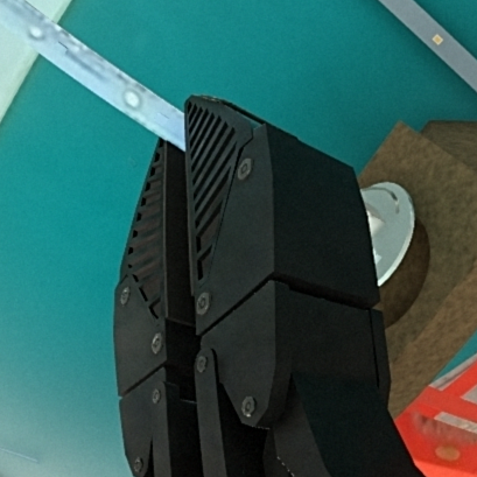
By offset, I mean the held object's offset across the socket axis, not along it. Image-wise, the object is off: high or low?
High
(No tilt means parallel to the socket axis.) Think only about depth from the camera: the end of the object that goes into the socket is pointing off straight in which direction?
Toward the camera
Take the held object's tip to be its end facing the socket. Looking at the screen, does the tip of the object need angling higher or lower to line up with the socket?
Higher
